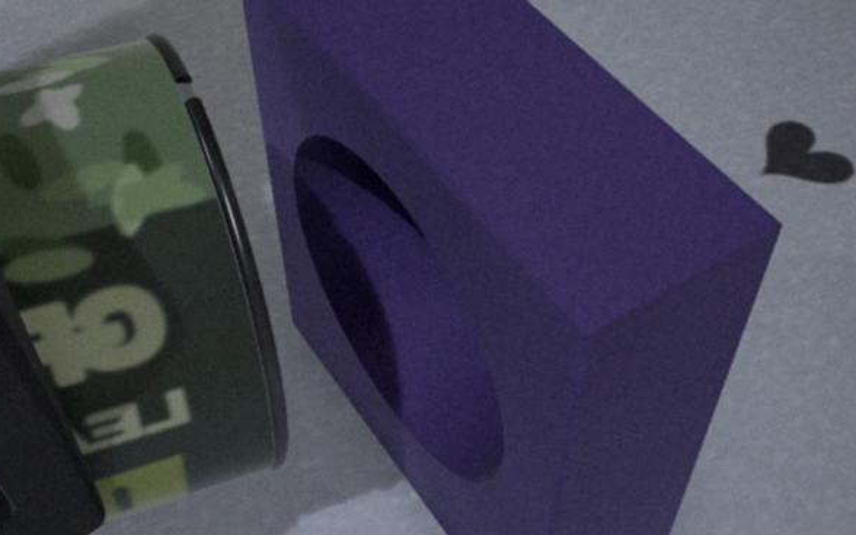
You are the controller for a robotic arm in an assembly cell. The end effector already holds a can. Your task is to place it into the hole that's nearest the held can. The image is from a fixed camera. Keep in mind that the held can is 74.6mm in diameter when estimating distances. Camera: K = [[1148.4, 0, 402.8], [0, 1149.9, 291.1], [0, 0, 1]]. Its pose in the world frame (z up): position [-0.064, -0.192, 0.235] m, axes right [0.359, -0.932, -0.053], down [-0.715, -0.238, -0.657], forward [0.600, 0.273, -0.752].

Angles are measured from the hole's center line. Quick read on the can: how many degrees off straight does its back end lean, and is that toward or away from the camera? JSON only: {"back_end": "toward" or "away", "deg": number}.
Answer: {"back_end": "away", "deg": 3}
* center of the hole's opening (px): (390, 312)

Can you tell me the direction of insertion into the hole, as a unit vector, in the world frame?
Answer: [0.81, -0.59, 0.00]
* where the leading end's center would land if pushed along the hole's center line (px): (371, 180)
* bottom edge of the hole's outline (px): (476, 484)

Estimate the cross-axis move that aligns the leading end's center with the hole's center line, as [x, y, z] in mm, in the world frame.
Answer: [-1.4, -1.9, -33.2]

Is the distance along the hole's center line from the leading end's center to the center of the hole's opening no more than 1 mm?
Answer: no

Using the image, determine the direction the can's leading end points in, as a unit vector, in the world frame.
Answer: [0.69, -0.72, -0.07]

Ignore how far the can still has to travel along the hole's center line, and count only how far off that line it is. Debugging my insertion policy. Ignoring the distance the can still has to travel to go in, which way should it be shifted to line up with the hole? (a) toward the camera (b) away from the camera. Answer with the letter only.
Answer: b

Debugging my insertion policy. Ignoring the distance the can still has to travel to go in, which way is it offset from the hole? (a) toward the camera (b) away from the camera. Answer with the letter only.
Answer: a
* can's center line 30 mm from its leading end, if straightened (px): (46, 335)

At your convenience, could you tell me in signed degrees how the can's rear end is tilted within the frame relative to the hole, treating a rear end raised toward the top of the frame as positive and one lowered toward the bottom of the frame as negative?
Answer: +10°

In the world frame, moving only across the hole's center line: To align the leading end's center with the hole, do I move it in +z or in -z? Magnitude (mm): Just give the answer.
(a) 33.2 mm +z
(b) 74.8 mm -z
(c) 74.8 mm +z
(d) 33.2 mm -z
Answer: d
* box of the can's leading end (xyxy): [152, 32, 290, 469]
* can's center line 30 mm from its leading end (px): (33, 304)
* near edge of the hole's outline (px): (457, 291)
